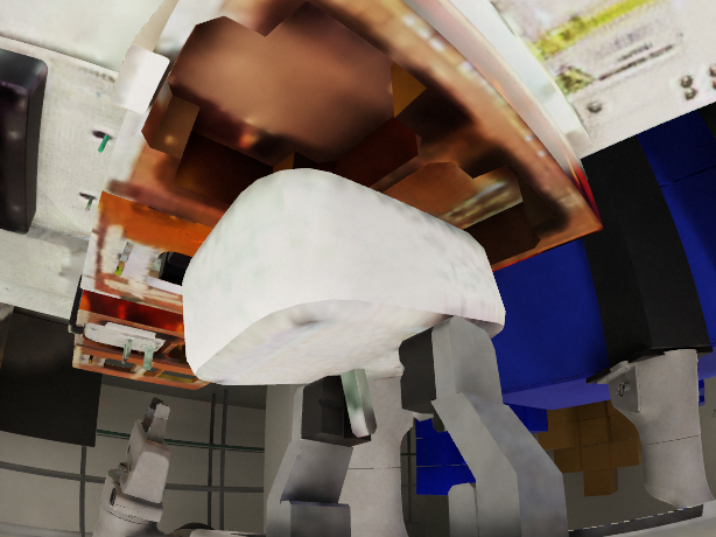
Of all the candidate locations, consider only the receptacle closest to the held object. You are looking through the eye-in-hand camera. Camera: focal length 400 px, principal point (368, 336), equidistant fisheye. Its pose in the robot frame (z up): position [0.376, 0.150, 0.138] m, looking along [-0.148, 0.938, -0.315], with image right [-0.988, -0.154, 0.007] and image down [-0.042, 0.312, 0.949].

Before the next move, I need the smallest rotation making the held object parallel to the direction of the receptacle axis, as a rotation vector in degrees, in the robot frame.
[0, 12, 0]

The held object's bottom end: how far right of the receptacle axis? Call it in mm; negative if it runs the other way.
22.7

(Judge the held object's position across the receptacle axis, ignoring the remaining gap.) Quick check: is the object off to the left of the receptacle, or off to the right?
It's off to the right.

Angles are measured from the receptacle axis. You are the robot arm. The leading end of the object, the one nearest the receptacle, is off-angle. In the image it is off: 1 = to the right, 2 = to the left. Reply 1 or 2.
2

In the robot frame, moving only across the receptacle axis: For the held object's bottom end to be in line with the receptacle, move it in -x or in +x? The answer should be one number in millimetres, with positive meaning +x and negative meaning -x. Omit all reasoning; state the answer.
22.7

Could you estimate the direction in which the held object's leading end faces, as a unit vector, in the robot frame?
[0.21, 0.00, -0.98]

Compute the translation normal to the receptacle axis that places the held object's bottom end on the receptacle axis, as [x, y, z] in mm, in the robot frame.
[22.7, -0.4, 0.0]
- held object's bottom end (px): (341, 252)
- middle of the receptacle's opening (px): (277, 135)
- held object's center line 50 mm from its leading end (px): (380, 434)
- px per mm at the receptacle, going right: 3.0
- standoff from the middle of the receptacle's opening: 44.9 mm
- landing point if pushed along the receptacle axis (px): (344, 139)
